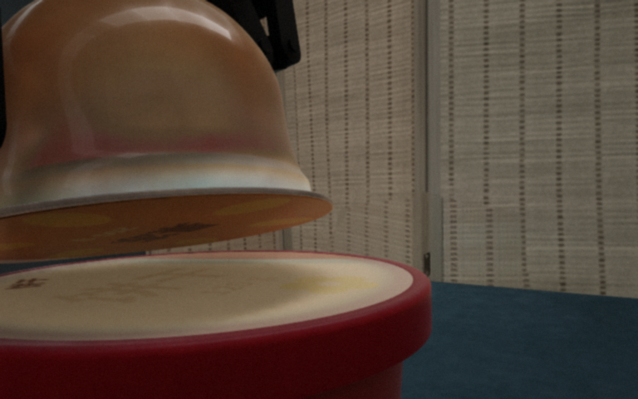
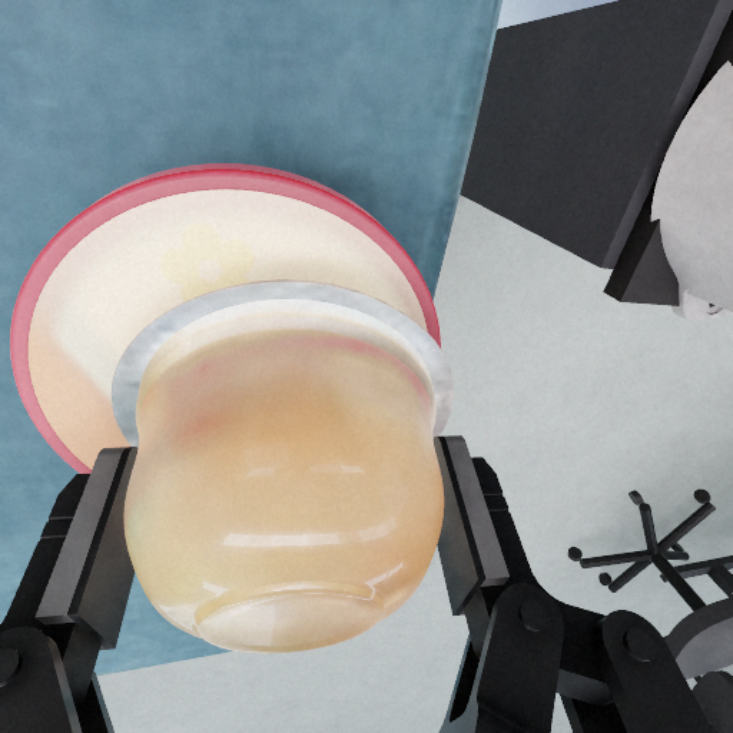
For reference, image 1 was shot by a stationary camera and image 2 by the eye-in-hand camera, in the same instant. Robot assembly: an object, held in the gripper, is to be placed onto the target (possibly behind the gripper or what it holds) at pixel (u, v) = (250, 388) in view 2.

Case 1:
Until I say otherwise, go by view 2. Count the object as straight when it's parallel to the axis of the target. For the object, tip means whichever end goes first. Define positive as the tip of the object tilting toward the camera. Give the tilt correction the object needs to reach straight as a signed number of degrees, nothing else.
-10.7

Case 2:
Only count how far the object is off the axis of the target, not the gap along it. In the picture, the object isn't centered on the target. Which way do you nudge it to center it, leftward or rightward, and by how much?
Leftward, 12.2 mm

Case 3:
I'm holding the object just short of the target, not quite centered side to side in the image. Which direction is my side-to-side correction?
Leftward.

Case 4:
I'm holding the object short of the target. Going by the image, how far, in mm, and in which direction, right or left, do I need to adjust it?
12.2 mm, left

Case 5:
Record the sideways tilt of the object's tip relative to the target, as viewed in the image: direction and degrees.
Right, 4.7°

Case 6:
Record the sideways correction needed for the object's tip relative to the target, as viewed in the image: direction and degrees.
Left, 4.7°

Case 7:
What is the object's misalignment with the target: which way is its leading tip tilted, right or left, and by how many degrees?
Right, 4.7 degrees

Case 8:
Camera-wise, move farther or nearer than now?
Nearer
